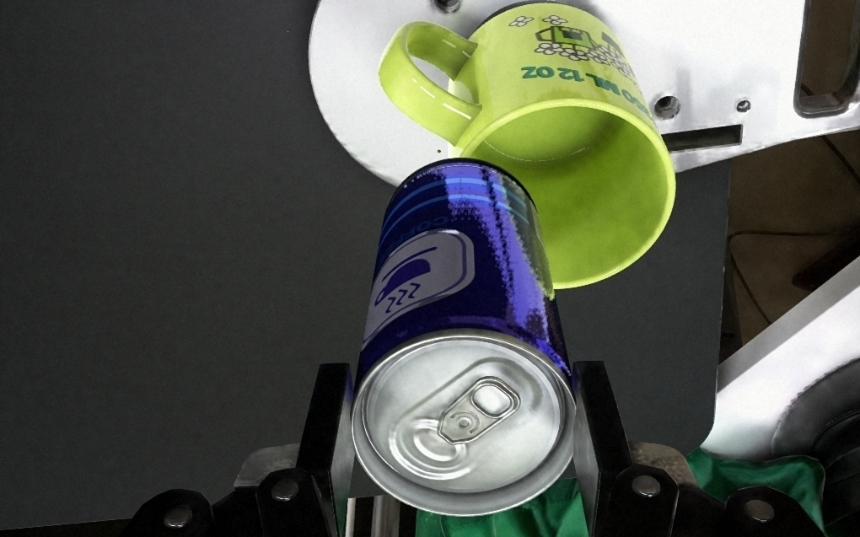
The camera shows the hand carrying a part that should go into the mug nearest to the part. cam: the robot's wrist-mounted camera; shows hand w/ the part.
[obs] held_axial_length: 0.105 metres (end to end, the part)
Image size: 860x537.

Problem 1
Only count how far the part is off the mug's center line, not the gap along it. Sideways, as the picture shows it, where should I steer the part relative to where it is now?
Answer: Further right

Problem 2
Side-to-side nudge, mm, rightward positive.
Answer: 36.1 mm

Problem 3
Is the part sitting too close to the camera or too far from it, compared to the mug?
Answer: Too close

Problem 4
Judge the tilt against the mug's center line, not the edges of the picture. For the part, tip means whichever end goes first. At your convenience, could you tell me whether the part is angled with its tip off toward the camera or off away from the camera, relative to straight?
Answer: Away

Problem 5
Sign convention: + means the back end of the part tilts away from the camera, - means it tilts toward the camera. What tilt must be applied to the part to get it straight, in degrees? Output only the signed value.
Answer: +9.7
